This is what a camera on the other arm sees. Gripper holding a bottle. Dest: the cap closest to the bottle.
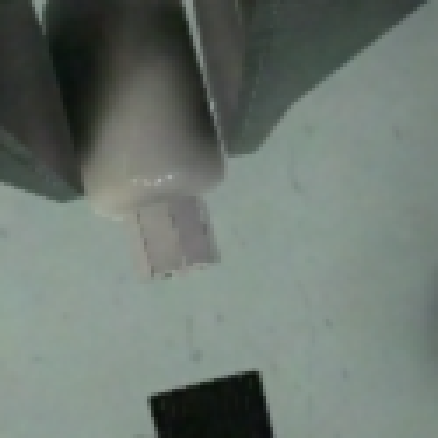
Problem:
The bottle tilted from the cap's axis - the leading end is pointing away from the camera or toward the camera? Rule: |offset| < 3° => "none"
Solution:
none
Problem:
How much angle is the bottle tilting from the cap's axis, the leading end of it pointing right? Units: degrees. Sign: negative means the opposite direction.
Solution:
1
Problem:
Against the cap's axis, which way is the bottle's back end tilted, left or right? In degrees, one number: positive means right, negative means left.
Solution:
-1
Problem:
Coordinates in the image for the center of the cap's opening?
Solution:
(203, 382)
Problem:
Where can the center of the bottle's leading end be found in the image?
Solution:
(180, 272)
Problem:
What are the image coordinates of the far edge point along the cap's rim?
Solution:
(202, 381)
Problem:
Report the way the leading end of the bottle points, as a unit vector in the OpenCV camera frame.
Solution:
[0.25, 0.96, -0.09]
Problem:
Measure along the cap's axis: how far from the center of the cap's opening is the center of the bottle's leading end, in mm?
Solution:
16 mm
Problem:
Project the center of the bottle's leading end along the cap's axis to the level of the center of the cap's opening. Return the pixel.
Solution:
(206, 382)
